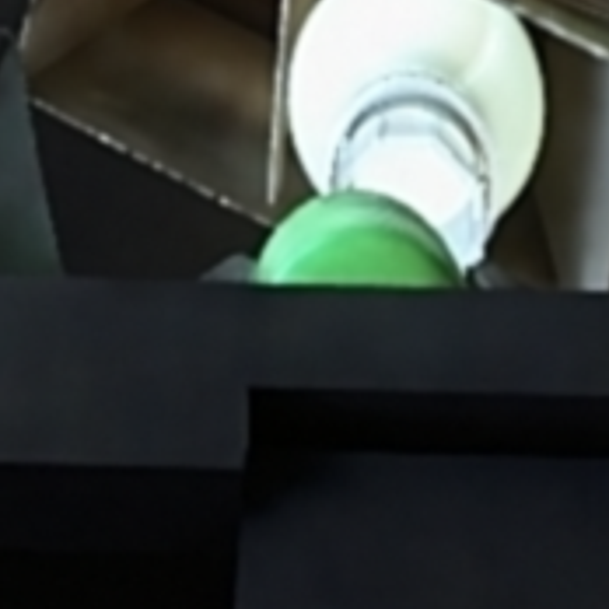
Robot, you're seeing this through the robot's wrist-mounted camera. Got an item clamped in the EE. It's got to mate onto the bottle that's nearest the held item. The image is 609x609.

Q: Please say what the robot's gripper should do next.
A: Tilt the item's back end 5° to the left and 6° further from the camera, pivoting on its leading end. Move the item 0.48 cm to the right and 0.55 cm nearer to the camera. Then slide it straight on.
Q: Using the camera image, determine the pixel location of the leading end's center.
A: [357, 317]
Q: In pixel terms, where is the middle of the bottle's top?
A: [407, 219]
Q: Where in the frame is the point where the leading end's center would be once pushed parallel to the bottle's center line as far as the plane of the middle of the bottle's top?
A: [366, 260]
